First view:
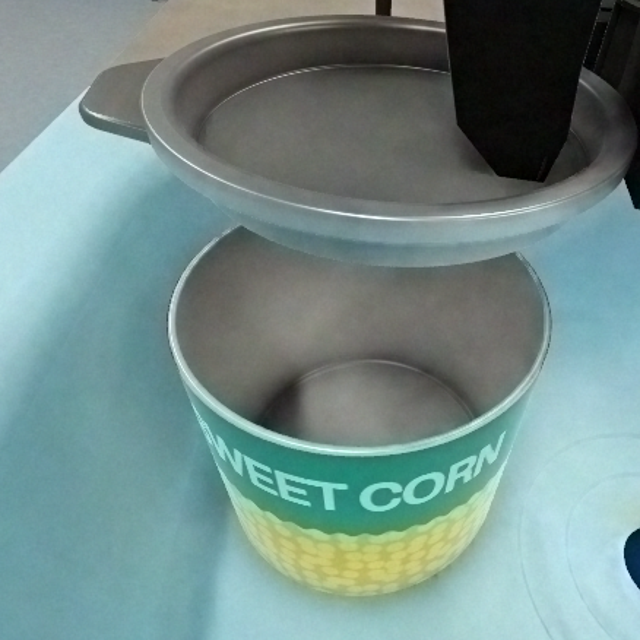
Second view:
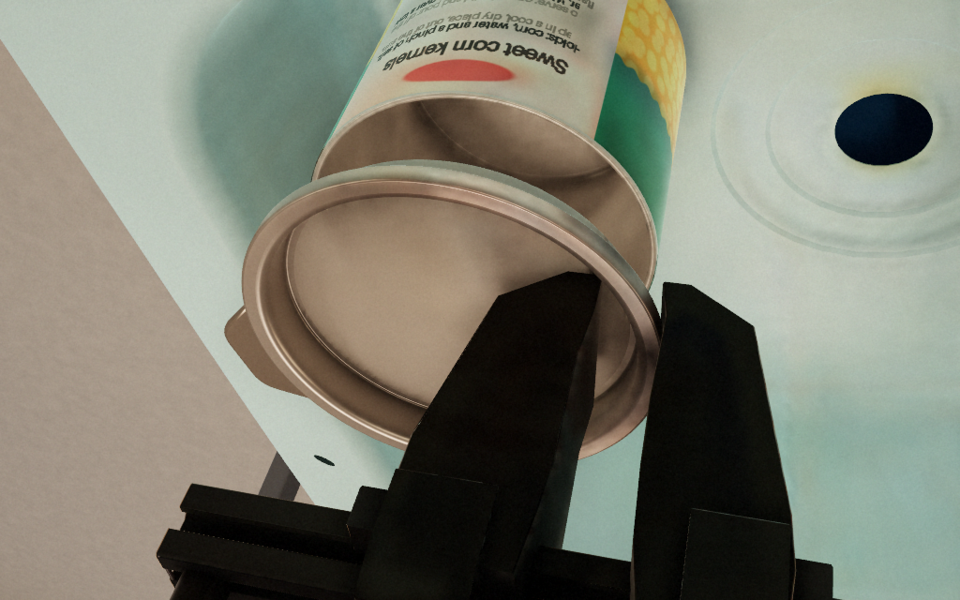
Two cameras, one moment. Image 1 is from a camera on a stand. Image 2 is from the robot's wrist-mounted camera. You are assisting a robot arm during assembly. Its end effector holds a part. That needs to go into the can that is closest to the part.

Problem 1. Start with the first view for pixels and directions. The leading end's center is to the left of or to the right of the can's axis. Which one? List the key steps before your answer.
Leading end at (399, 148), can at (369, 290)
Gap along the axis ≈ 21.2 mm
Pushed straight in, it lands at (393, 263)
Its miss has a component of 23.6 px to the right
Scale that way ≈ 5.99 px/mm
Offset = 23.6 / 5.99 = 3.9 mm
Answer: Right

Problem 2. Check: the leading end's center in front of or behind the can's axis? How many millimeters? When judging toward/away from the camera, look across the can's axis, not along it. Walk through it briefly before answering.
The first view: leading end at (399, 148), can at (369, 290)
The second view: leading end at (460, 300), can at (478, 241)
Let g be the gap along the axis, d the offset away from the first view's camera, and s the offset to the right in the first view
s ≈ 3.9 mm
In the first view it looks 20.5 mm out along the axis: 0.75 g + 0.66 d - 0.02 s = 20.5
In the second view it looks 9.3 mm out along the axis: 0.71 g - 0.63 d - 0.32 s = 9.3
Solving: g = 21.2 mm, d = 7.1 mm
Answer: 7.1 mm behind

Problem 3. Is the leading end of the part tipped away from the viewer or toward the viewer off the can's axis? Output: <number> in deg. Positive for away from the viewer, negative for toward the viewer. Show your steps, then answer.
If it were straight, the part would be seen about 64° from end-on
It's seen about 63° from end-on
Its rear end leans 64 - 63 = 1° toward the viewer, so its leading end points away from the viewer
Answer: 1
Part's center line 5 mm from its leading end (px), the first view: (400, 113)
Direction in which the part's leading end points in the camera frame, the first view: [-0.09, 0.70, 0.71]
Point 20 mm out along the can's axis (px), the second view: (450, 327)
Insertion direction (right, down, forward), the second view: [0.22, -0.71, 0.67]
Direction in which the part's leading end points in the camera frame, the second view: [0.23, -0.72, 0.66]
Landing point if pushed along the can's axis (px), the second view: (491, 208)

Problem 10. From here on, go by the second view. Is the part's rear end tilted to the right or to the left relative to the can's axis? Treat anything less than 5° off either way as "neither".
neither

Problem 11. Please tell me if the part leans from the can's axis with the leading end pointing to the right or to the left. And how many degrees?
0°
